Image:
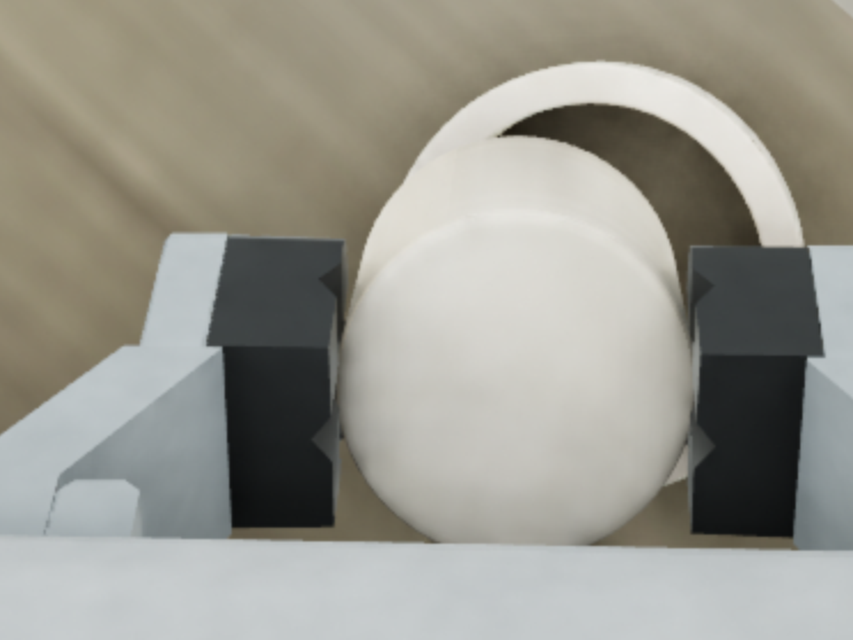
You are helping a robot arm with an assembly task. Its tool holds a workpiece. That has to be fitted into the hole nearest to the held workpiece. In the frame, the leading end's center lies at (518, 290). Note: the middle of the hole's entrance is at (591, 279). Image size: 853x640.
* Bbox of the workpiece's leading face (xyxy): [359, 134, 677, 445]
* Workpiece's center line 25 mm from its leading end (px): (516, 374)
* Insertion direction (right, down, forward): [0.09, 0.06, 0.99]
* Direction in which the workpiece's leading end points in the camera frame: [0.00, -0.11, 0.99]
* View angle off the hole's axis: 7°
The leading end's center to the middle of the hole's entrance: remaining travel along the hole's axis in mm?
Can't tell exactly when looking along the axis: about 0 to 15 mm. A look from the side would help.
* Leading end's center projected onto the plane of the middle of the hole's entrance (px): (525, 282)
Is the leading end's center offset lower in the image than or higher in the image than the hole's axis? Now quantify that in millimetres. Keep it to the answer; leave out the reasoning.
0 mm
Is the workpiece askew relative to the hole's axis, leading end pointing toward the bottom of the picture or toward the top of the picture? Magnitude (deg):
Up, 10°
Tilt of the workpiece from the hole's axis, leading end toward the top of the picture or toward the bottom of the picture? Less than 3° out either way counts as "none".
Up
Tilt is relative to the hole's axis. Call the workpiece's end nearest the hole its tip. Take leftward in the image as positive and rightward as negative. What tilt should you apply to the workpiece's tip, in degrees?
-5°
